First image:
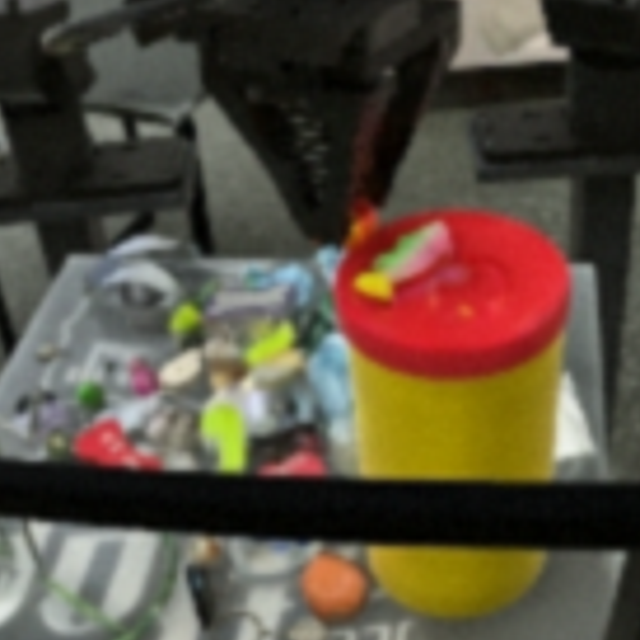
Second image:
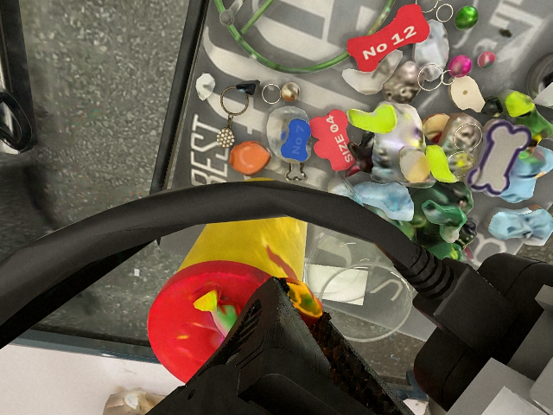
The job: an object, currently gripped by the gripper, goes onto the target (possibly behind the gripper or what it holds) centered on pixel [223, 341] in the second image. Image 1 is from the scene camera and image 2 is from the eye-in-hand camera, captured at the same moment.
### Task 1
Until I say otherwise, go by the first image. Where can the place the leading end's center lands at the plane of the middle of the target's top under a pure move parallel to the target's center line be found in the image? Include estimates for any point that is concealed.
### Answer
(344, 235)
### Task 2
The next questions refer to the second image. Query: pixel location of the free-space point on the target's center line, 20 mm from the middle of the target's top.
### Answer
(214, 370)
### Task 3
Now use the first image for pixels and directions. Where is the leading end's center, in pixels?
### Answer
(344, 227)
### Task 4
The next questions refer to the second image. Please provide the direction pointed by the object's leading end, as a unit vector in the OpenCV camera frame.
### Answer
[0.09, -0.40, 0.91]
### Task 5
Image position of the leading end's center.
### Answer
(290, 300)
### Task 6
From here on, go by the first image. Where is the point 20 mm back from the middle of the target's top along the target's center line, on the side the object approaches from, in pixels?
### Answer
(450, 227)
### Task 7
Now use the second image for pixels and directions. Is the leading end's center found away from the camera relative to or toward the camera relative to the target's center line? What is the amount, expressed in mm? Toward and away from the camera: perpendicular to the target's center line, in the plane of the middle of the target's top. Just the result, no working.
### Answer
38.9 mm toward
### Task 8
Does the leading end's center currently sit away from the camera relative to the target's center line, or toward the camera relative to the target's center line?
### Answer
toward
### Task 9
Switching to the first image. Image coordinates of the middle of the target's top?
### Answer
(452, 273)
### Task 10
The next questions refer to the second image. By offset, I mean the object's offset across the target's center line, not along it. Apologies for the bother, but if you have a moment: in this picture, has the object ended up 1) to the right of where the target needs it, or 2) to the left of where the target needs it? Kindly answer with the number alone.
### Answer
1
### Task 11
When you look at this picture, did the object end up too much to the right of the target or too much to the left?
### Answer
right
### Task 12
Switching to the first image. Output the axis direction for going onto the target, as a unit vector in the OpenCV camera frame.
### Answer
[0.05, 0.82, 0.57]
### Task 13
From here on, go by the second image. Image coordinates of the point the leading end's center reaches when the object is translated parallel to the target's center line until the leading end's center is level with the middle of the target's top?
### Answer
(291, 295)
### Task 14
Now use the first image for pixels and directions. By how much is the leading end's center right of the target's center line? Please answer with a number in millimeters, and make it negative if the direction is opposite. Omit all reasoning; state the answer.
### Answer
-39.6
